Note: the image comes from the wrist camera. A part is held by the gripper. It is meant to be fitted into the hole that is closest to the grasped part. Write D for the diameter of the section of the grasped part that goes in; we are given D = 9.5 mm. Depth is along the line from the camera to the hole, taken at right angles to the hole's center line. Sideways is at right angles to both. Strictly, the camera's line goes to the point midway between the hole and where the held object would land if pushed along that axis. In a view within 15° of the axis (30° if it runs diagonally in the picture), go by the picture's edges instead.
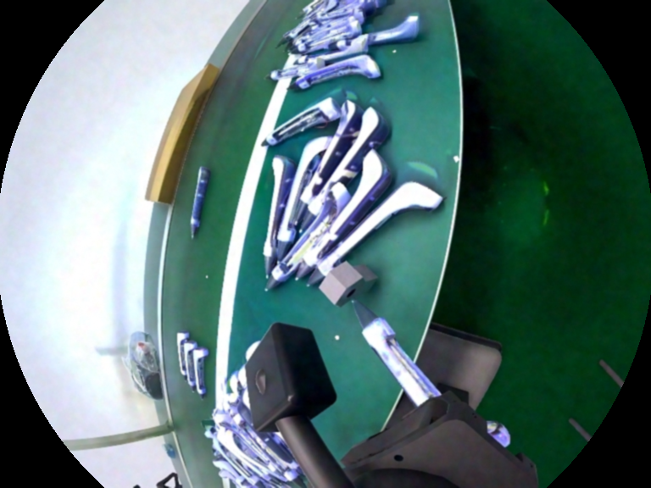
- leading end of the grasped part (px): (351, 297)
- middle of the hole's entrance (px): (351, 293)
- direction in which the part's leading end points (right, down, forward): [-0.50, -0.57, 0.65]
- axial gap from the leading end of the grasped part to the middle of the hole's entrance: 4 mm
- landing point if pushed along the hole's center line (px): (349, 295)
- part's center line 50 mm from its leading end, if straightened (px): (390, 337)
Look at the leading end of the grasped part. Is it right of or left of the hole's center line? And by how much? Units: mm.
left, 2 mm
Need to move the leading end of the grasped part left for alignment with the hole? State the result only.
no
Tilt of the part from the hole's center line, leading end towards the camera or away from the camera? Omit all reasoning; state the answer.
away
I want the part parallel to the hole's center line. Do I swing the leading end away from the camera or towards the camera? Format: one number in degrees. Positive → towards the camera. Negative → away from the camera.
12
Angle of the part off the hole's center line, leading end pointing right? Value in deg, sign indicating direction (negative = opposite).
5
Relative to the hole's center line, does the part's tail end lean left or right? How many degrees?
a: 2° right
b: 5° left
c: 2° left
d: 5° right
b
